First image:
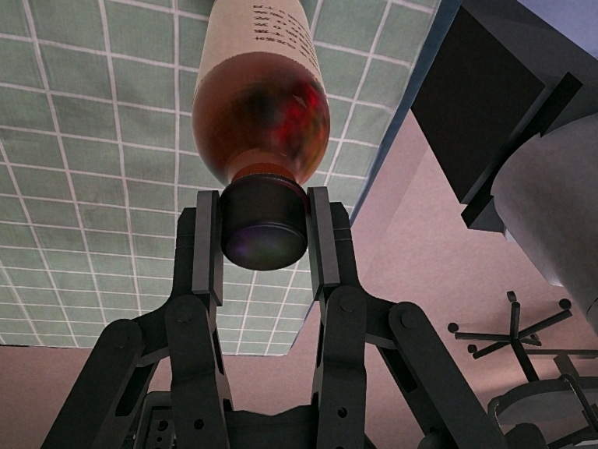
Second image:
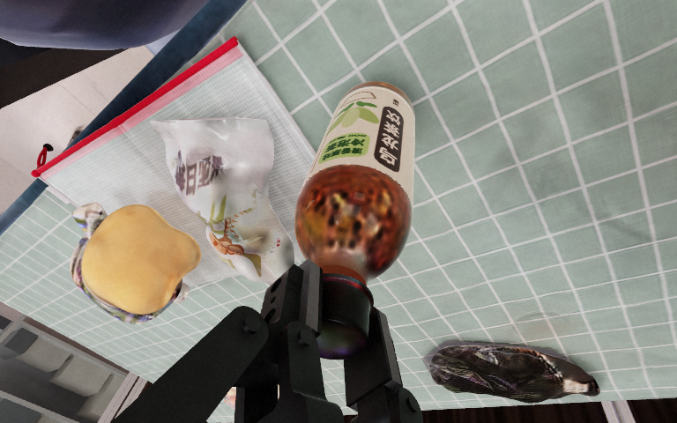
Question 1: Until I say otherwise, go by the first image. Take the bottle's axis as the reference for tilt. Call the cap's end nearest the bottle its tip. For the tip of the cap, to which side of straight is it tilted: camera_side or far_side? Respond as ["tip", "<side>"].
["tip", "camera_side"]
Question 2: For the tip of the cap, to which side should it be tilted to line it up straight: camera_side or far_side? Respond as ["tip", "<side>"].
["tip", "far_side"]
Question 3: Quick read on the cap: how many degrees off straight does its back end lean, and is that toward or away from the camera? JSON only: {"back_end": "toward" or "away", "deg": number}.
{"back_end": "away", "deg": 4}
